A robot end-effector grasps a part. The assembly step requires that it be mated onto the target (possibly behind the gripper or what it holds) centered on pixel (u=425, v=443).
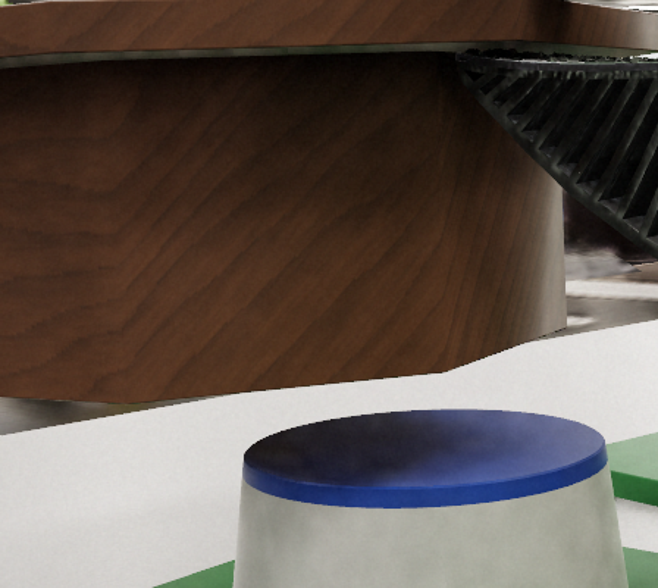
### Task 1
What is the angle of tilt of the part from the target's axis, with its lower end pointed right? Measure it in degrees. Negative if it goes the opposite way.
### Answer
1

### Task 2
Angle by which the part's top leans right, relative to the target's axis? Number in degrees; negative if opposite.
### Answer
-1

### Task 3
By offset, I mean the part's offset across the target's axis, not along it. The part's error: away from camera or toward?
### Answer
Away from the camera.

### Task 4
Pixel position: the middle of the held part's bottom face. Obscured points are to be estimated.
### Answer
[230, 340]

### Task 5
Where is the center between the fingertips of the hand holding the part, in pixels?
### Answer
[478, 33]

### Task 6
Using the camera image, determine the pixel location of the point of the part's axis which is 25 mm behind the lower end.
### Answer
[220, 191]

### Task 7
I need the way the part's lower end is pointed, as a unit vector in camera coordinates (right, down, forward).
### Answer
[0.05, 0.99, 0.11]

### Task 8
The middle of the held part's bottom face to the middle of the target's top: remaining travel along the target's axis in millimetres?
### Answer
17.3 mm

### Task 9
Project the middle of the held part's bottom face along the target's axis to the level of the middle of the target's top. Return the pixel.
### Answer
[235, 442]

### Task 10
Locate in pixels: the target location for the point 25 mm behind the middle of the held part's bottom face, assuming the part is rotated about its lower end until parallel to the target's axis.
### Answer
[222, 190]

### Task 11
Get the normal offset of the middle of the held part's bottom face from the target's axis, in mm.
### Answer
32.7
